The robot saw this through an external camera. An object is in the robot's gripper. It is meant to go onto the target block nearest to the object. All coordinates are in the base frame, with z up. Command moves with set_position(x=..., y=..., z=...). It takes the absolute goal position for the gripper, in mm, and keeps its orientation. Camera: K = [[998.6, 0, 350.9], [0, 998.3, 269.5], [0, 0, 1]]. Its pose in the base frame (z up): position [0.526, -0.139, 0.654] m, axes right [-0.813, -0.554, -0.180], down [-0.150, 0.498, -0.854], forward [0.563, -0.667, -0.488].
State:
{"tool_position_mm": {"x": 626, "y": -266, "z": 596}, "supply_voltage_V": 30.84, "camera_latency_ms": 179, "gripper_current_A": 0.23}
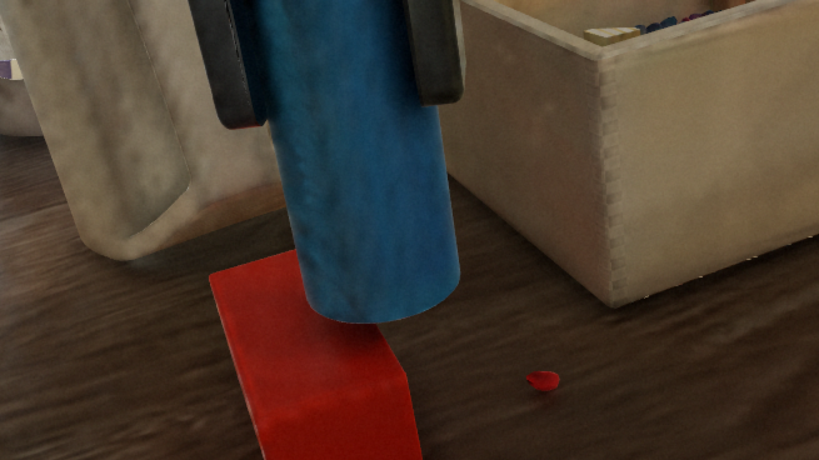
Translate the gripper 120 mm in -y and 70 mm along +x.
set_position(x=696, y=-386, z=596)
